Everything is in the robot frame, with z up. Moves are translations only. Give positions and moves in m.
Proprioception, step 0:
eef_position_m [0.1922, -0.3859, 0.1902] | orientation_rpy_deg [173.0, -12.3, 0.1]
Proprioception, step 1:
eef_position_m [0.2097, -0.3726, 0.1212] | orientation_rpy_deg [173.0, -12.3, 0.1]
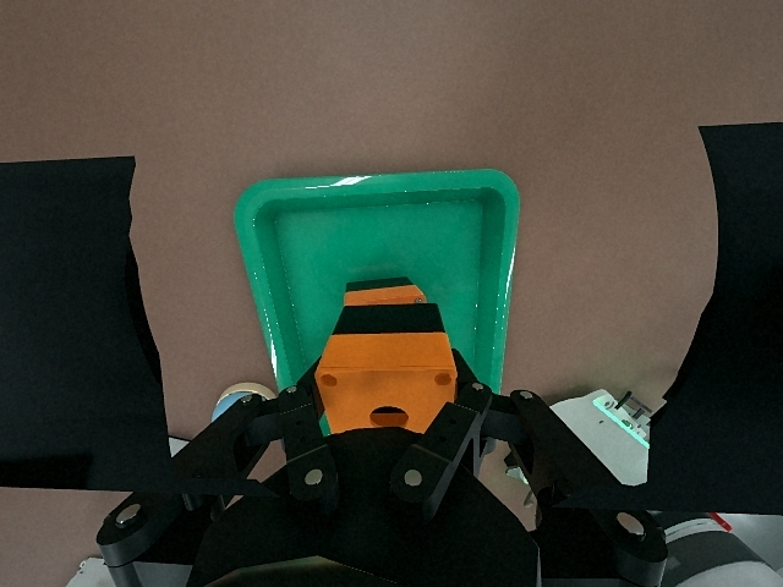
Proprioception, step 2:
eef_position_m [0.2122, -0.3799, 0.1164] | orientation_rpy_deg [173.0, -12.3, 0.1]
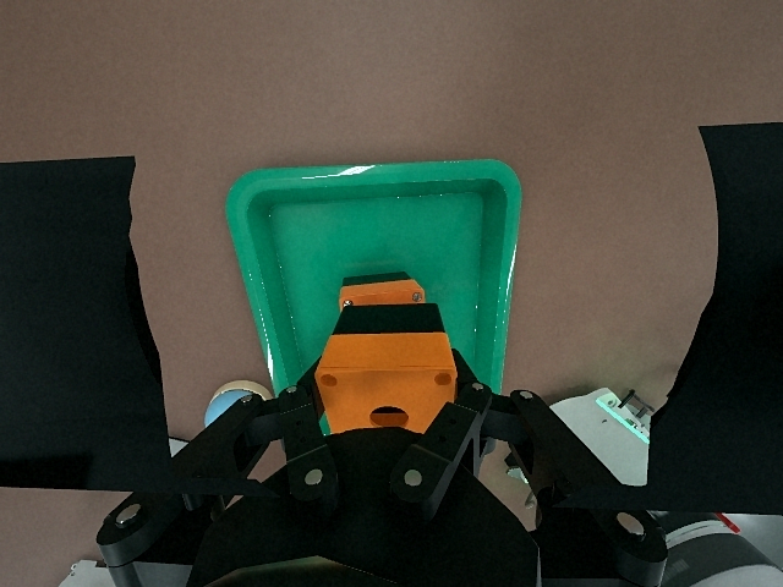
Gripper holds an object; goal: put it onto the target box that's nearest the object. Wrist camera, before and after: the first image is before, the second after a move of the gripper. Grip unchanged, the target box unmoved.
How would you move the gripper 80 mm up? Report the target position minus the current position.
[0.0000, 0.0000, 0.0800]
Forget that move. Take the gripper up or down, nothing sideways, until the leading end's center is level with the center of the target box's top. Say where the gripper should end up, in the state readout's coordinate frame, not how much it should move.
[0.2122, -0.3799, 0.0994]
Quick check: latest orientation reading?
[173.0, -12.3, 0.1]
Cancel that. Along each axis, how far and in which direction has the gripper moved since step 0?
[0.0200, 0.0060, -0.0738]
